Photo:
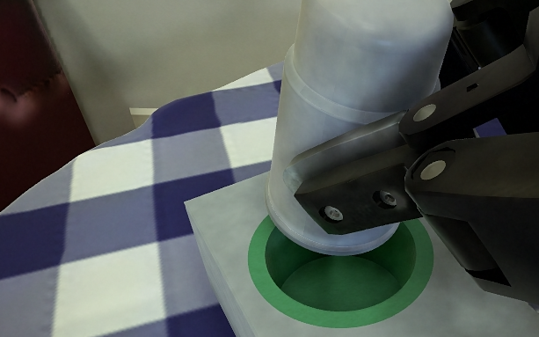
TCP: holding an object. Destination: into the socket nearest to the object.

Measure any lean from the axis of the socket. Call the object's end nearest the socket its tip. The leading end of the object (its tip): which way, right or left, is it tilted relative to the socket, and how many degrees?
Left, 10°
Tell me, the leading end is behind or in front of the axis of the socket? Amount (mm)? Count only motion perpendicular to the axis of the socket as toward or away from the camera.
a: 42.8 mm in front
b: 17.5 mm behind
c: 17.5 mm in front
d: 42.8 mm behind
b
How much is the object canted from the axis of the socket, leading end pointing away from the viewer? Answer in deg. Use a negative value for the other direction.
+8
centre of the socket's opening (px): (340, 248)
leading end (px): (334, 197)
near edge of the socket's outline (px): (341, 311)
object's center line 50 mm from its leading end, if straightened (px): (330, 48)
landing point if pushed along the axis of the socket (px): (334, 208)
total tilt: 13 deg
